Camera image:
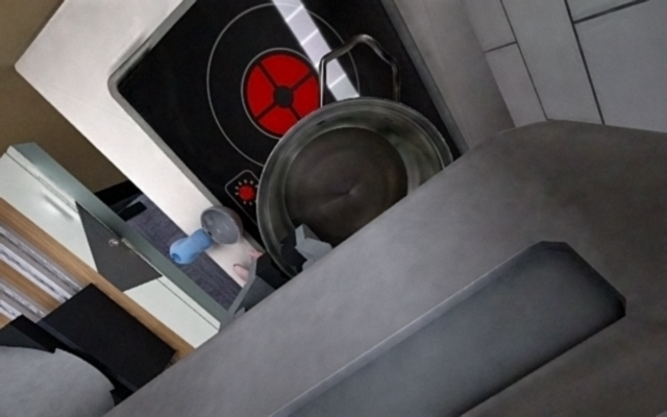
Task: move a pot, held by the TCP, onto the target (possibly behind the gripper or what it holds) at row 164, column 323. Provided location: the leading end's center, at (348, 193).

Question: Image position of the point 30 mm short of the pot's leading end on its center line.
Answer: (364, 209)
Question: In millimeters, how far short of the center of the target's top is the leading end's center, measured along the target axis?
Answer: Hard to tell from nearly end-on: about 35 to 57 mm. A look from the side would help.
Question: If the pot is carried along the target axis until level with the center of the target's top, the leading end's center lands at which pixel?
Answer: (347, 169)
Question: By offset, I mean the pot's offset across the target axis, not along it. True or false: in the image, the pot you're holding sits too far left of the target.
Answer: False
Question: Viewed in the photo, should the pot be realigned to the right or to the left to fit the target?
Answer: Left
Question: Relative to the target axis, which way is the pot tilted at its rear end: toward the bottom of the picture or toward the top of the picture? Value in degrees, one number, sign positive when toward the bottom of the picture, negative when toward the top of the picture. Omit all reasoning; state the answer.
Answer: -4
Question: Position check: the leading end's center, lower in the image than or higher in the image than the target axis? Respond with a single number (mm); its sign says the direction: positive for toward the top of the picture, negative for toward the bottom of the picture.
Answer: -3.9
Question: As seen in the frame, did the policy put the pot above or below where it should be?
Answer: Below
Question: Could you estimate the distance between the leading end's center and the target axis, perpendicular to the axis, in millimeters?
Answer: 19.1 mm
